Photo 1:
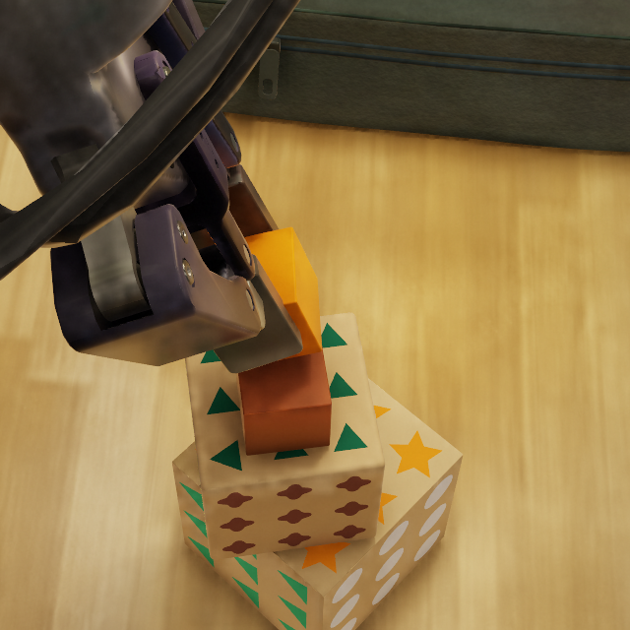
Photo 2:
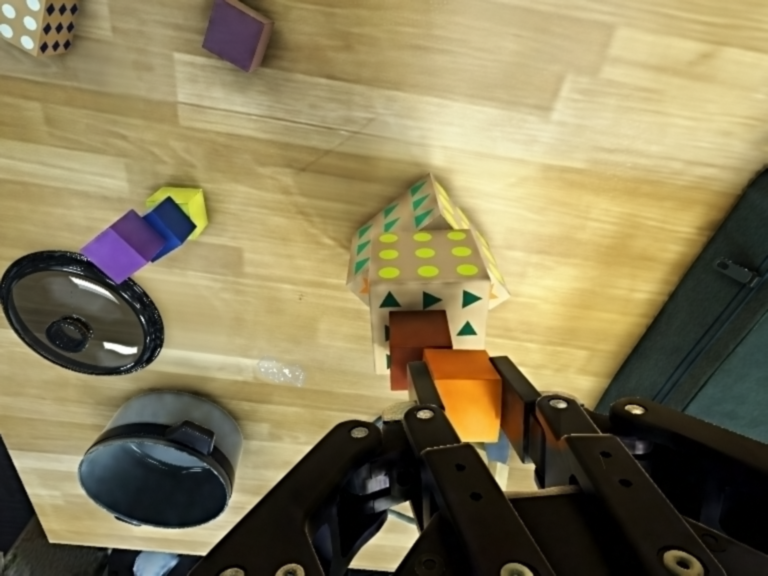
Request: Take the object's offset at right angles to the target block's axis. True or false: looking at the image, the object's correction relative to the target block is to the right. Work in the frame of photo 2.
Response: False

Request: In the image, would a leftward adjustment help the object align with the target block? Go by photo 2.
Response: Yes

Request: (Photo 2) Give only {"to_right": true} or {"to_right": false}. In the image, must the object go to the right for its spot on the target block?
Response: {"to_right": false}

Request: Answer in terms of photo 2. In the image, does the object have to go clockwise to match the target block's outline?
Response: No.

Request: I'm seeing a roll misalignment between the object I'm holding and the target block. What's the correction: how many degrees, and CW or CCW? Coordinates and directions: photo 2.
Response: 5° CCW

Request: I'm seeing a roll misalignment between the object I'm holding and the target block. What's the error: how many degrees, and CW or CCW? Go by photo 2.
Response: 5° CW

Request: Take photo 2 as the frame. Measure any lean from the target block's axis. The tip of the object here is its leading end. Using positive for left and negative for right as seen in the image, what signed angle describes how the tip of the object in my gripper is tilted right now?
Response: 6°

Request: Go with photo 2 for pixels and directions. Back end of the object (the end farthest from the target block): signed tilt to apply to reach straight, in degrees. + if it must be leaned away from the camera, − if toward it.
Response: 16°

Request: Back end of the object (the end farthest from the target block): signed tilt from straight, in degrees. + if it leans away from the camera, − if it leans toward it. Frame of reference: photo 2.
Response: -16°
